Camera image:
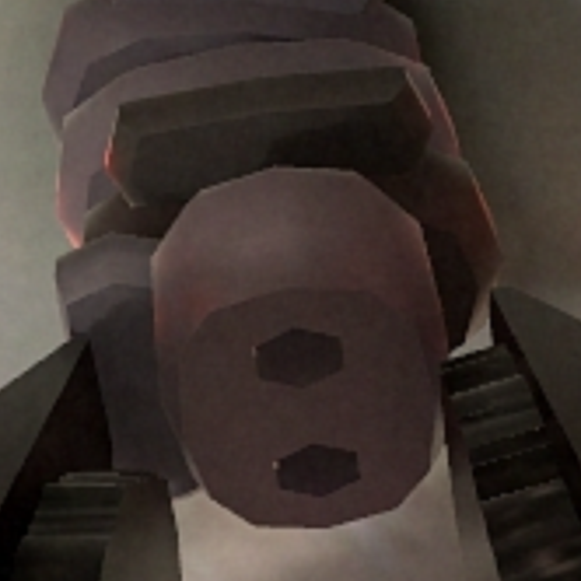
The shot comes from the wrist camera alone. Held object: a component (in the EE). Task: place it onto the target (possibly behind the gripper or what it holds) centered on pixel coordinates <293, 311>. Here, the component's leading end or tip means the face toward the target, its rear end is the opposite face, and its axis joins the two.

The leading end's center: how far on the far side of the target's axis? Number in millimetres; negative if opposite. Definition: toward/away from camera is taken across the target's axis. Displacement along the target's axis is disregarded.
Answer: -3
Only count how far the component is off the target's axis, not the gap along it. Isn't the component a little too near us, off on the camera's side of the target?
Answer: Yes
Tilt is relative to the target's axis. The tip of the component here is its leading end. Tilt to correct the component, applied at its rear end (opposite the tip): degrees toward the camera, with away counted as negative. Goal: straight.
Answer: 13°
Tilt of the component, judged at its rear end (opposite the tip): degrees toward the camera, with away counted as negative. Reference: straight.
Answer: -13°
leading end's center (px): [296, 296]
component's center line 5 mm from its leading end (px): [304, 378]
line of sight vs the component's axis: 51°
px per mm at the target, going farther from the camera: 15.3
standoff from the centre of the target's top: 3 mm
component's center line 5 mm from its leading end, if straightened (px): [303, 362]
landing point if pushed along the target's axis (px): [292, 265]
